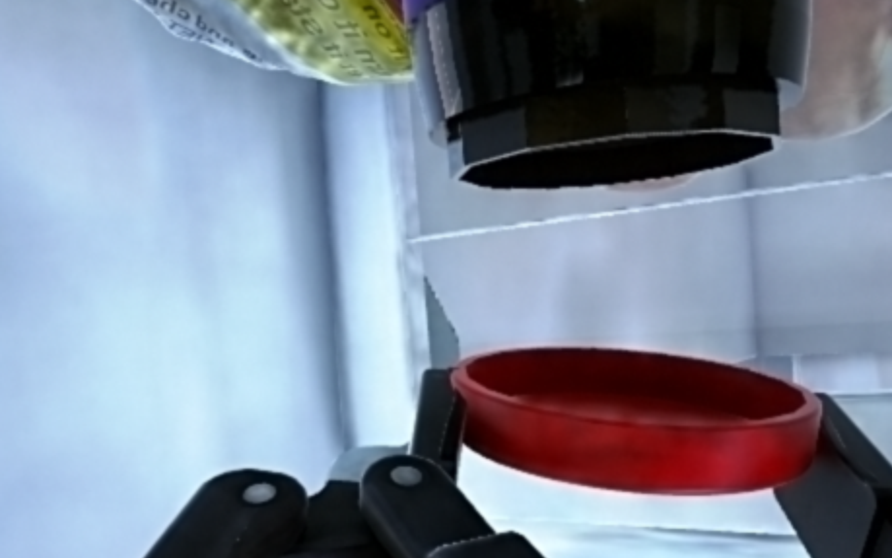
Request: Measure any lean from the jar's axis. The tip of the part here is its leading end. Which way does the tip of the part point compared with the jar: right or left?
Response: Right
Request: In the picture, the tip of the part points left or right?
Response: right
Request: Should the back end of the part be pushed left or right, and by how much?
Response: Right, 9°
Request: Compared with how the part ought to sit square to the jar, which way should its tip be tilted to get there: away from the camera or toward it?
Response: Away from the camera
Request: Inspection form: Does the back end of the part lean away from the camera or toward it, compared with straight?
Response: The back end leans 6° away from the camera.
